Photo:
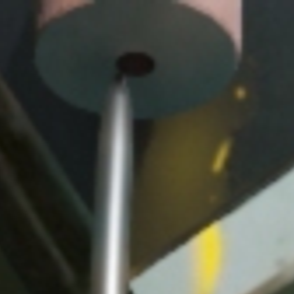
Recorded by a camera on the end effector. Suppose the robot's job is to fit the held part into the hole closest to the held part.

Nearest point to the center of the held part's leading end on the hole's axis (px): (134, 83)
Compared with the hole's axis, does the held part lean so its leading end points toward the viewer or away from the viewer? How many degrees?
12° away
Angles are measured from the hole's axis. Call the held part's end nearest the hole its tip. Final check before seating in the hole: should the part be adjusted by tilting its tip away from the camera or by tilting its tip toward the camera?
It should be adjusted by tilting its tip 12° toward the camera.
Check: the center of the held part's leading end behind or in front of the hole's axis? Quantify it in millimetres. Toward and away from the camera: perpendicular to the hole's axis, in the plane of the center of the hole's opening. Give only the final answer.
1.6 mm in front
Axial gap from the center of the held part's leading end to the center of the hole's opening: 2.8 mm
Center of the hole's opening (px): (135, 64)
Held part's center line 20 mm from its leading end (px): (115, 195)
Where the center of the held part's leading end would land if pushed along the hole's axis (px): (119, 57)
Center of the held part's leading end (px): (118, 76)
